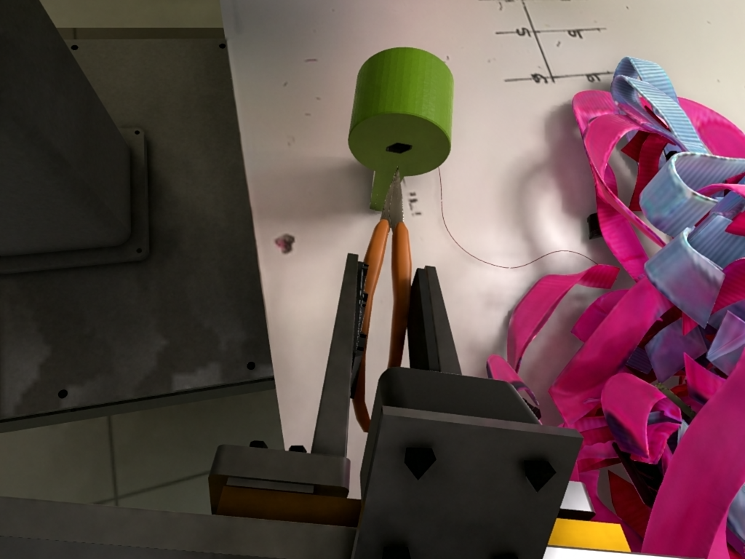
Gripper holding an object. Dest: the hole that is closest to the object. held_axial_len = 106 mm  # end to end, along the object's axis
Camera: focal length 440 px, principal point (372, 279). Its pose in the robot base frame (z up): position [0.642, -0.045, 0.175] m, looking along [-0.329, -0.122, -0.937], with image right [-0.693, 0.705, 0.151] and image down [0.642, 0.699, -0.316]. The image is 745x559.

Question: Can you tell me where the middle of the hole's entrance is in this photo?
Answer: (398, 148)

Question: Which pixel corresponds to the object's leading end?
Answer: (397, 167)

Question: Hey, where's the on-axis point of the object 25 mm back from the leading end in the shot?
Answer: (392, 220)

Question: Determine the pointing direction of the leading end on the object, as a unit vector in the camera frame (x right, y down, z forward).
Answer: [0.11, -0.94, 0.32]

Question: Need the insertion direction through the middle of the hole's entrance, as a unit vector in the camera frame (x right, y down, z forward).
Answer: [0.10, -0.94, 0.33]

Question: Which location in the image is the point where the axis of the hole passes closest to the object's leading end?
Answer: (396, 171)

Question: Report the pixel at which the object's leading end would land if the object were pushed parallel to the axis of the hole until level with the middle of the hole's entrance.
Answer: (399, 143)

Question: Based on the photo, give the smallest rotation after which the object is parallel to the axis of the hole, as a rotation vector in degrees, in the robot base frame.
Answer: [1, -1, 0]

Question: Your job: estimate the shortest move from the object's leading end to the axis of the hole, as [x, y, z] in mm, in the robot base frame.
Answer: [-0.2, 0.2, -3.2]

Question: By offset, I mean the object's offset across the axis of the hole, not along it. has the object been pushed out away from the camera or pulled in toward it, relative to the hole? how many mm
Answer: pulled in toward the camera, 3.2 mm

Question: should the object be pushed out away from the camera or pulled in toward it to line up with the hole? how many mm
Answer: pushed out away from the camera, 3.2 mm
